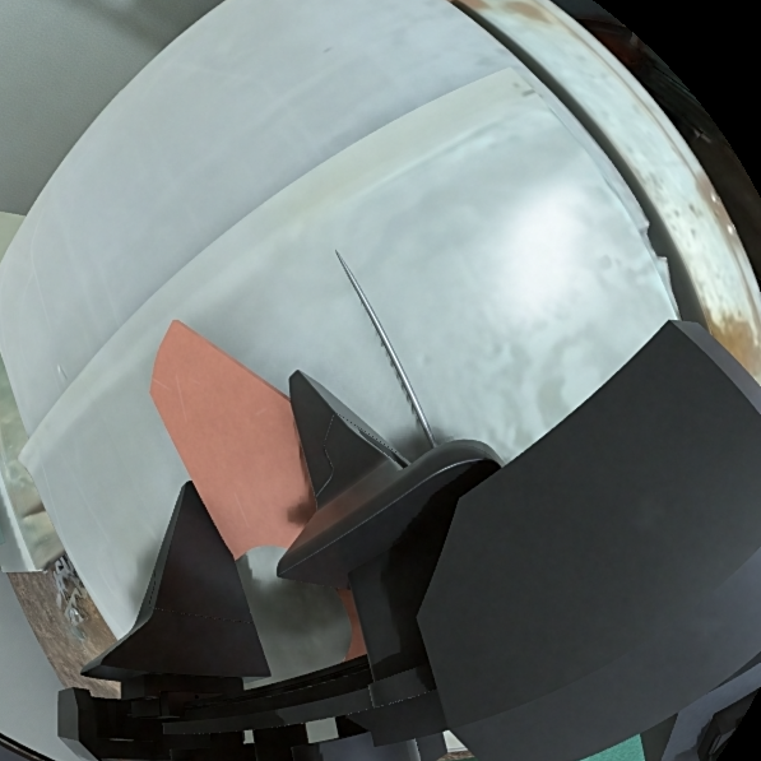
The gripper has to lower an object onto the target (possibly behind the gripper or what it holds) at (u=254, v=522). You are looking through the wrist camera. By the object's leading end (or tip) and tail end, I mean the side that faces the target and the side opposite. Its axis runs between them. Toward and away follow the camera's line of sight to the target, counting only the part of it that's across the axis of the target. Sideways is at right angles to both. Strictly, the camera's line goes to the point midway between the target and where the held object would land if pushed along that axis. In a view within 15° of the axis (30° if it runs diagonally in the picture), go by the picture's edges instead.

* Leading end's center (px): [318, 563]
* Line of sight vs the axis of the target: 40°
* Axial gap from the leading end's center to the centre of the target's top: 21 mm
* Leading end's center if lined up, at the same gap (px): [226, 545]
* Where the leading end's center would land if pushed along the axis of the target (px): [338, 534]
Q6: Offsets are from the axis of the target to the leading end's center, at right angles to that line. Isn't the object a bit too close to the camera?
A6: Yes
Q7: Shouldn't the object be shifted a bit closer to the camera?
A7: No
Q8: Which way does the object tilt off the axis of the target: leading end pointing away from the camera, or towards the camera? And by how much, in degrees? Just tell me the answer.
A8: Towards, 1°
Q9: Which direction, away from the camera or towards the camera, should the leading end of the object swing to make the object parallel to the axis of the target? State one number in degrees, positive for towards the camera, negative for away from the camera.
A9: -1
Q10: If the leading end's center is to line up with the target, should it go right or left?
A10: Left
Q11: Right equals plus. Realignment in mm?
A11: -27 mm
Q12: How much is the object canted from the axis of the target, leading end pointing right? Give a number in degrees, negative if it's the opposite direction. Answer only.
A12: 0
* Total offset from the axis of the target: 36 mm
